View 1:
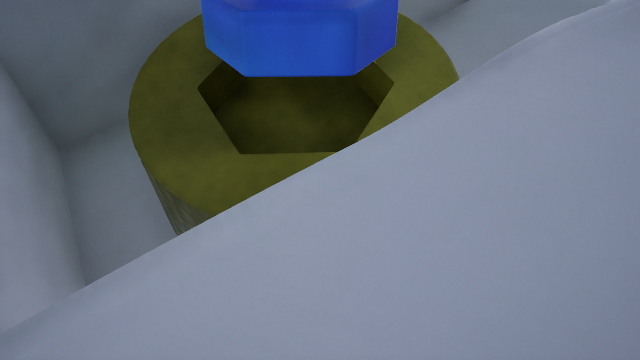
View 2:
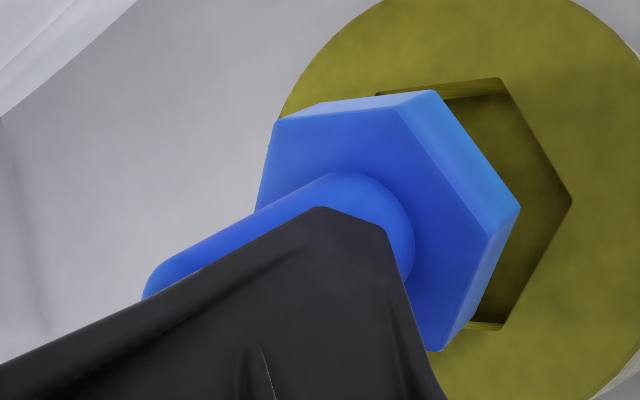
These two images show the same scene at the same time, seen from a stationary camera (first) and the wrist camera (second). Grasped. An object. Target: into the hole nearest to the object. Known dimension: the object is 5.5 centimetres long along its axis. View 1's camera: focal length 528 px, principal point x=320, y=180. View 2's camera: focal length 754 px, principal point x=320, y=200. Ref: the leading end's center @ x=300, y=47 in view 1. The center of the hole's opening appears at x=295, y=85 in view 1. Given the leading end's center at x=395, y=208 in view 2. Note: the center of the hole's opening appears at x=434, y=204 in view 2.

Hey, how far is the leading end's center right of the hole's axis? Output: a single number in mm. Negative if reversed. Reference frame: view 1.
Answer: 2.1

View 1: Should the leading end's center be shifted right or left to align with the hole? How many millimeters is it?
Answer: Left, 2.1 mm

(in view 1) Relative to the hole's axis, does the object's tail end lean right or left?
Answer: Right

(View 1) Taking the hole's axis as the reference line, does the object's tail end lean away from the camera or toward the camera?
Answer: Away

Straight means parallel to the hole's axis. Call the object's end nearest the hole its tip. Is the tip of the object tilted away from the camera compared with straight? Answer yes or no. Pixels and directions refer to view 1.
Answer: no

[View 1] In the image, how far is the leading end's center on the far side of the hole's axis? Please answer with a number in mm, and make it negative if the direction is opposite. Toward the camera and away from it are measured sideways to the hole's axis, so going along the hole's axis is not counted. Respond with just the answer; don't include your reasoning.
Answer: 1.3

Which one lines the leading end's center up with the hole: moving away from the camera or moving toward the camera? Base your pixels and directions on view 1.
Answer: Toward
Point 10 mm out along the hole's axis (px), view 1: x=293, y=57
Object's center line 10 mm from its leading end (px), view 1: x=299, y=7
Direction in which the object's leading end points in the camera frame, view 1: [0.01, 0.85, 0.53]
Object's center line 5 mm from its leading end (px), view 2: x=382, y=217
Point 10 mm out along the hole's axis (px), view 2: x=409, y=201
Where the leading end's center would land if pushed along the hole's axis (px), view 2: x=424, y=211
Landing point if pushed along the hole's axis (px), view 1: x=302, y=81
